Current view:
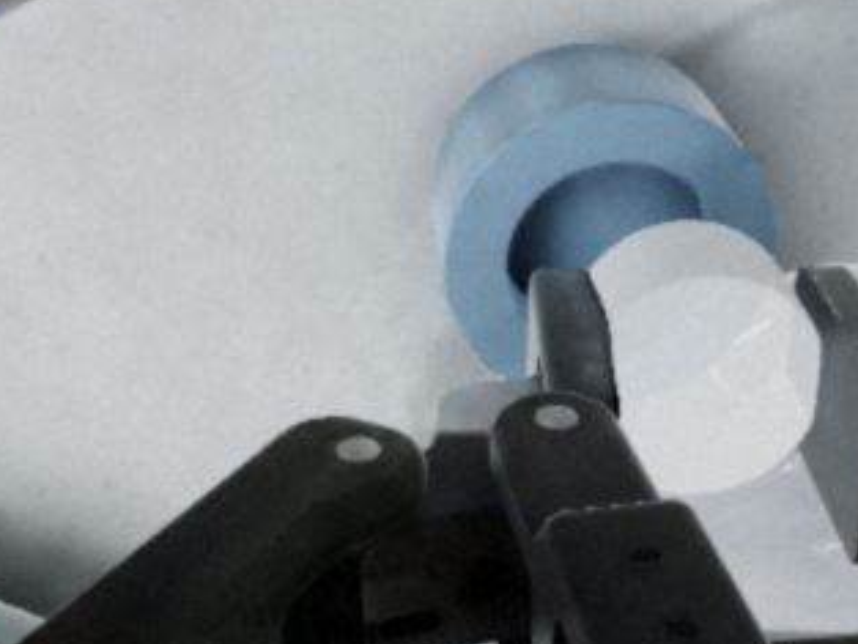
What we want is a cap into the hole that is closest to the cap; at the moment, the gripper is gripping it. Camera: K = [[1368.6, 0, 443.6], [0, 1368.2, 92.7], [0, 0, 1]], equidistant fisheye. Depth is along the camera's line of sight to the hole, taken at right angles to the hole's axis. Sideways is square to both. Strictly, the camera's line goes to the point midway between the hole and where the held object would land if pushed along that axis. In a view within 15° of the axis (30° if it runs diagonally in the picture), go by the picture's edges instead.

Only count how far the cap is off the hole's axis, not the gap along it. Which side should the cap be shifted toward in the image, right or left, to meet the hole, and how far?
Left, 4.6 mm
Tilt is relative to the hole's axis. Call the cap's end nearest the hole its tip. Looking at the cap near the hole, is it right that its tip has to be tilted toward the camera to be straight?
Yes
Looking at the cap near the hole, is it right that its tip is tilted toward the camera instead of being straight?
No
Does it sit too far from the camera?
Yes.
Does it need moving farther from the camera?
No.
